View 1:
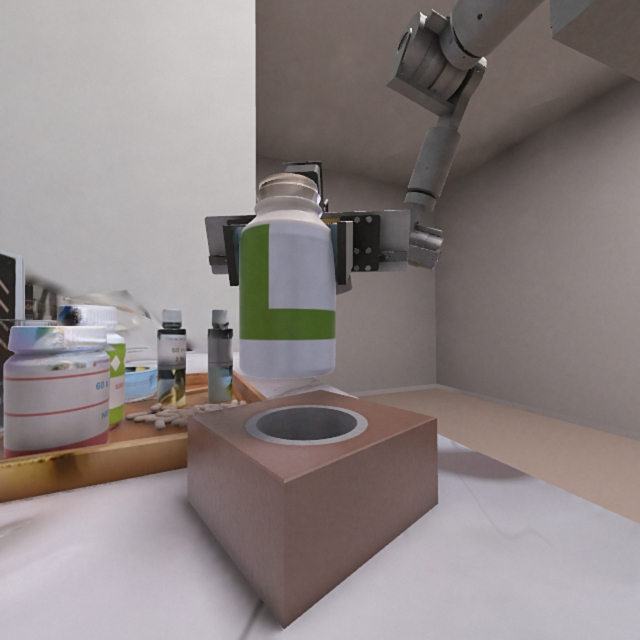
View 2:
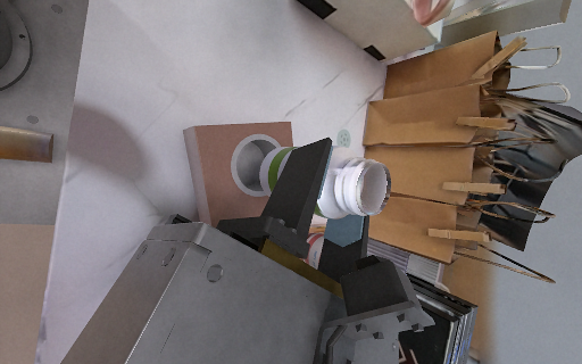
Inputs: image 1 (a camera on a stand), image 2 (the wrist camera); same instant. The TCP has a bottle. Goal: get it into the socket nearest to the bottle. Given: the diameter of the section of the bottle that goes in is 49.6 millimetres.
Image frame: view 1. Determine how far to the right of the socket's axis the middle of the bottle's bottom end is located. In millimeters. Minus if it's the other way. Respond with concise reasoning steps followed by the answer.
Leading end at (288, 371), socket at (307, 421)
Gap along the axis ≈ 25.5 mm
Pushed straight in, it lands at (288, 420)
Its miss has a component of 18.8 px to the left
Scale that way ≈ 1.94 px/mm
Offset = 18.8 / 1.94 = 9.7 mm
Final answer: -9.7

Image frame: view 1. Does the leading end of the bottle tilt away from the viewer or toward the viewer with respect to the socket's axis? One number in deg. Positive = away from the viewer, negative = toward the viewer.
0

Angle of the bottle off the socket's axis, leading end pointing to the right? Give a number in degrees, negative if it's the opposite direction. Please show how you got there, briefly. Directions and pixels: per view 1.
Leading end at (288, 371)
50 mm back along its center line: (288, 275)
If it were straight, that would be at (287, 275)
The difference has a component of 0.6 px to the right
At about 1.92 px/mm, that's 0.6 / 1.92 = 0.3 mm
Its back end leans asin(0.3 / 50) = 0° that way
Final answer: 0

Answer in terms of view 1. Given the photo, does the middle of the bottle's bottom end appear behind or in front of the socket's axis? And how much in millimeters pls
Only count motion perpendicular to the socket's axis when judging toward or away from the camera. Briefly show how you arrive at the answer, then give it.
View 1: leading end at (288, 371), socket at (307, 421)
View 2: leading end at (281, 173), socket at (261, 165)
Let g be the gap along the axis, d the offset away from view 1's camera, and s the offset to the right in view 1
s ≈ -9.7 mm
In view 1 it looks 24.7 mm out along the axis: 0.95 g + 0.3 d + 0.01 s = 24.7
In view 2 it looks 5.2 mm across the axis (down is positive): 0.93 d - 0.38 s = 5.2
Solving: g = 25.6 mm, d = 1.6 mm
Final answer: behind, 1.6 mm

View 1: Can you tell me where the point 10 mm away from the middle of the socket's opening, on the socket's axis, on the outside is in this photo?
(307, 401)

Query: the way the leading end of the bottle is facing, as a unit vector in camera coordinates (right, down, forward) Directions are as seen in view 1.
[0.00, 1.00, -0.03]

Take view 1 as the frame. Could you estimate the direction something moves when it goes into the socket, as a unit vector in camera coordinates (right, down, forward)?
[0.01, 1.00, -0.02]

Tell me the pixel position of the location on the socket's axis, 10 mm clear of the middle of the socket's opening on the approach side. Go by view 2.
(266, 166)

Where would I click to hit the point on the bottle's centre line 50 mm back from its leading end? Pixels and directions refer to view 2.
(319, 180)

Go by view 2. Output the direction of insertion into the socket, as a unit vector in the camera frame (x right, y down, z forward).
[-0.60, -0.12, 0.79]

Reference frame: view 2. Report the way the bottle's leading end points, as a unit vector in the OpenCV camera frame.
[-0.59, -0.12, 0.80]

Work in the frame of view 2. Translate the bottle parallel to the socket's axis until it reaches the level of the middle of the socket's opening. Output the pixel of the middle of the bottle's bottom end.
(267, 171)

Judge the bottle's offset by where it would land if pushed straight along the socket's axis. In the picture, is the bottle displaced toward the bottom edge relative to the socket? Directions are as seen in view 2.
Yes

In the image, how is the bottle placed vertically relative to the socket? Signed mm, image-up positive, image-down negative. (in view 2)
-5.0 mm
